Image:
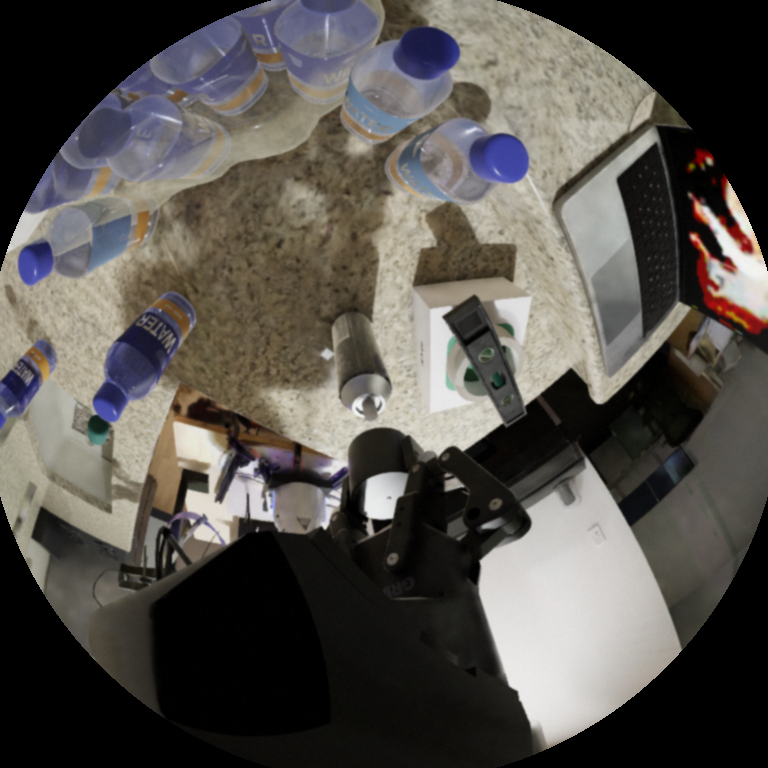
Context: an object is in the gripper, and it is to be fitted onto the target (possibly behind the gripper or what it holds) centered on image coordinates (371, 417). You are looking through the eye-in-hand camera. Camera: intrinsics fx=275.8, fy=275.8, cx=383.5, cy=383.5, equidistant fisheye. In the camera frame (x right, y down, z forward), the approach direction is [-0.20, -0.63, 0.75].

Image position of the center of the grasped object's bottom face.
(379, 453)
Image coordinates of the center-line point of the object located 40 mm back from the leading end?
(387, 490)
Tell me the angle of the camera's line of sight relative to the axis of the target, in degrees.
47.7°
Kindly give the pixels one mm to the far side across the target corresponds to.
0.8
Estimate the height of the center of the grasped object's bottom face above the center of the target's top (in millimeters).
34 mm
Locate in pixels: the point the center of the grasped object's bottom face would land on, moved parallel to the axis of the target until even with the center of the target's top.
(372, 422)
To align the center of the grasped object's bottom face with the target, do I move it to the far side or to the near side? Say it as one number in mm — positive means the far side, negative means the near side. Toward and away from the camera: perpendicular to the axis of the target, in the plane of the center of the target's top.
-7
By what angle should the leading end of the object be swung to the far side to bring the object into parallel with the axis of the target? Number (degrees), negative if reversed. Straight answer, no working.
-14.2
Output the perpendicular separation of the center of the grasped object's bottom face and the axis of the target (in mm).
7 mm
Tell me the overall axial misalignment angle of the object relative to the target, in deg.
14.3°
